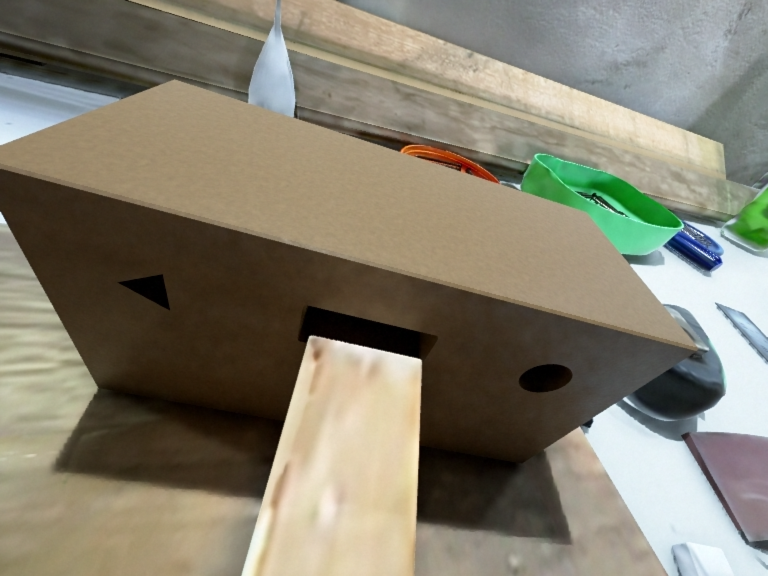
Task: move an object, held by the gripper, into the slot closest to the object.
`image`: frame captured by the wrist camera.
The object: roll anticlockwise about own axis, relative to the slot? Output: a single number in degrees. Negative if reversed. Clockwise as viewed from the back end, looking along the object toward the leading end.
1

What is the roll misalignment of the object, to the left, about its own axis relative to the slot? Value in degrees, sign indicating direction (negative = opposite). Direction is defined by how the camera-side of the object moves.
1

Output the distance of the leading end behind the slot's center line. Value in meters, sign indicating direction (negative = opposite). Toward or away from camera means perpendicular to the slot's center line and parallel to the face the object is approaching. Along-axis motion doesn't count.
-0.0005

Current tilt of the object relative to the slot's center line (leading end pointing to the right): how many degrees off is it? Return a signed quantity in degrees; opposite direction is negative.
2

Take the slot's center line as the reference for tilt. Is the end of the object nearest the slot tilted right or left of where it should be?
right

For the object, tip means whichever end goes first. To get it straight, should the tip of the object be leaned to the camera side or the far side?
Lean it 10° to the far side.

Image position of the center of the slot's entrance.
[366, 338]

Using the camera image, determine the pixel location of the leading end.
[364, 353]

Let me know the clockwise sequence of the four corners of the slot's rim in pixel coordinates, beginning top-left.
[303, 304], [439, 336], [419, 367], [296, 340]

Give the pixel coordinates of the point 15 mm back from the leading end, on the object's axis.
[350, 441]

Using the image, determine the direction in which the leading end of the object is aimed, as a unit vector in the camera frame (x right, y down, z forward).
[0.10, -0.78, 0.62]

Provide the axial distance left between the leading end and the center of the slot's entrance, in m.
0.0038

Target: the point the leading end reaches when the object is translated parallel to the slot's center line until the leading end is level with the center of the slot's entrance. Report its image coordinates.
[366, 337]

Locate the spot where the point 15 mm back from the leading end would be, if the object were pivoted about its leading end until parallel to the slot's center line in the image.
[355, 436]
